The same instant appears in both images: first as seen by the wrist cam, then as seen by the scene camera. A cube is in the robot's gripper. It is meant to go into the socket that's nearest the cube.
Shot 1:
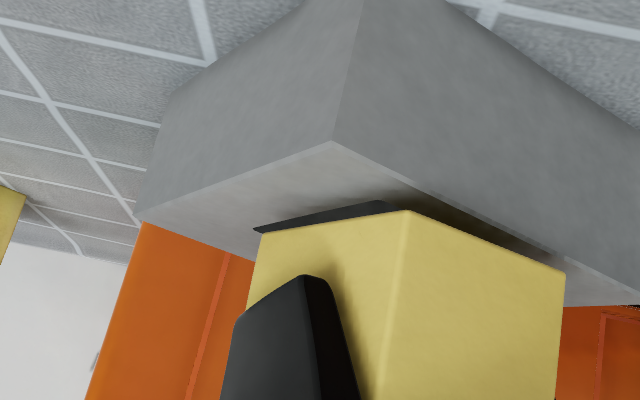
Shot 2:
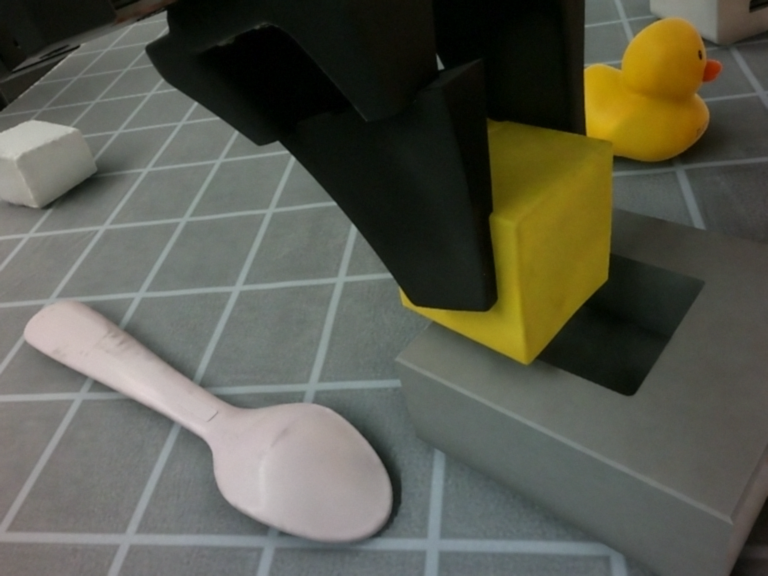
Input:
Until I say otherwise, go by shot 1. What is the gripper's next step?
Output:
Swing the cube's tail end 3 degrees left and 3 degrees toward the camera, pivoting on its leading end. Roll it 3 degrees counterclockwise, as seen from its tail end. Move the cube 2.7 mm left and 17.9 mm away from the camera. Then push it straight in.
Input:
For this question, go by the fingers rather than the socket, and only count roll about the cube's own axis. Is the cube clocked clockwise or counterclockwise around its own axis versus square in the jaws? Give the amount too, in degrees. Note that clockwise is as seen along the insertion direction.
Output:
6 degrees clockwise
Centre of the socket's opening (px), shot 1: (391, 251)
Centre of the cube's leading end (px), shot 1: (408, 251)
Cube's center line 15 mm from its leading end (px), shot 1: (394, 345)
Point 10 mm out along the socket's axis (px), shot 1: (381, 304)
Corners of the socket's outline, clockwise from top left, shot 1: (249, 228), (377, 197), (549, 277), (401, 288)
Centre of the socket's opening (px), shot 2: (586, 306)
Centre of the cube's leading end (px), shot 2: (505, 293)
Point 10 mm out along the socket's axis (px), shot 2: (586, 272)
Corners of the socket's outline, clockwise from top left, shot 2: (552, 236), (710, 281), (631, 398), (465, 329)
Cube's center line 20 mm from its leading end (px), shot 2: (501, 221)
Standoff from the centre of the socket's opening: 4.3 mm
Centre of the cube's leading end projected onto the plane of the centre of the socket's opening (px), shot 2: (507, 307)
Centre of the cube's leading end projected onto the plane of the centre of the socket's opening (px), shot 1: (412, 225)
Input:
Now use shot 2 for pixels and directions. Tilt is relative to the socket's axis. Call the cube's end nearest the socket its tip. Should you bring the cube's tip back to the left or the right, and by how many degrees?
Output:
The right, 2°
